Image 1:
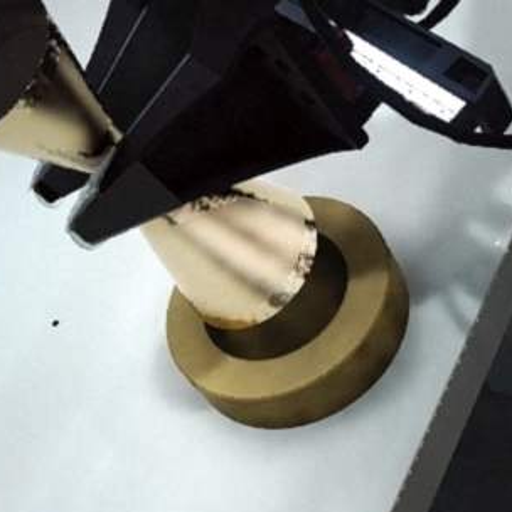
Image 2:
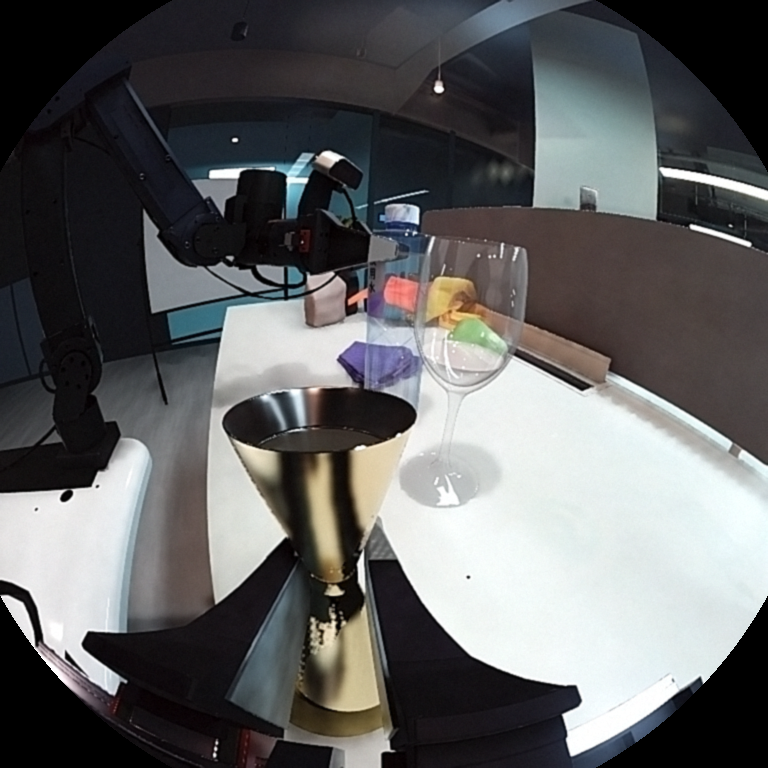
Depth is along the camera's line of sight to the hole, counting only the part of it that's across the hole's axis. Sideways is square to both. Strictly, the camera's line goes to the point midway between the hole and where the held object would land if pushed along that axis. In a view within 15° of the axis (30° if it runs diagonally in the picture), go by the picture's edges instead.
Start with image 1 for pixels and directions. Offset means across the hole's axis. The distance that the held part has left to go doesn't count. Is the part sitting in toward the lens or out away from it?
out

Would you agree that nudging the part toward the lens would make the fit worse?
No

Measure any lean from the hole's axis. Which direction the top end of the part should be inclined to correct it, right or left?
It should be inclined to the right.

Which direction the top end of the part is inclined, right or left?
It is inclined to the left.

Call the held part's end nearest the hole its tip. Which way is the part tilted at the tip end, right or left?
Right

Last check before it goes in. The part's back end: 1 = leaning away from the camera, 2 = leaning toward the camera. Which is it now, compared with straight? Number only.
2

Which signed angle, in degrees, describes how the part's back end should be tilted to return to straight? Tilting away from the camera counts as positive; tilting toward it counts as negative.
+4°

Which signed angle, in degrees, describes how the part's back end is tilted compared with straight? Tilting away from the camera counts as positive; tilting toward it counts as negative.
-4°
